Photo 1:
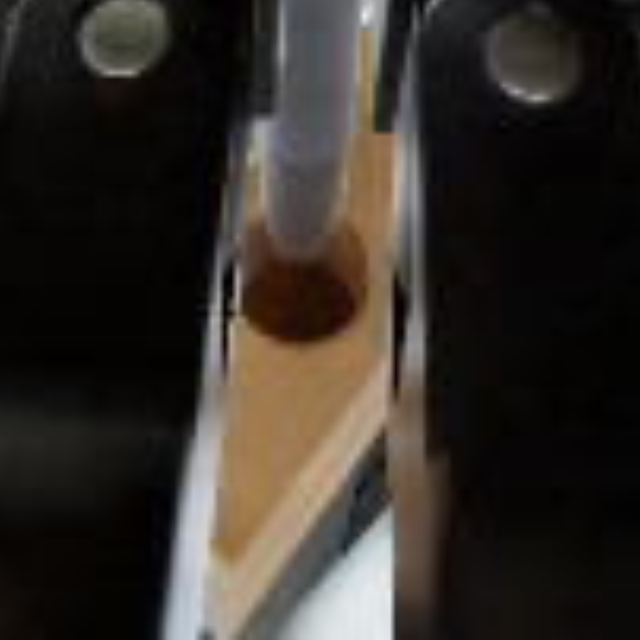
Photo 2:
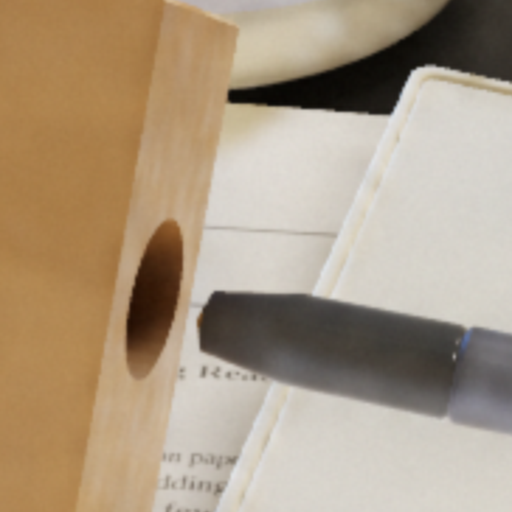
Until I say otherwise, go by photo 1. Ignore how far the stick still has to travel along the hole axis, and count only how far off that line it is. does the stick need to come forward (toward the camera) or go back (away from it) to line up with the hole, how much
forward, 2 mm
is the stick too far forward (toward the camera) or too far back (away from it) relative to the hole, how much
too far back, 2 mm
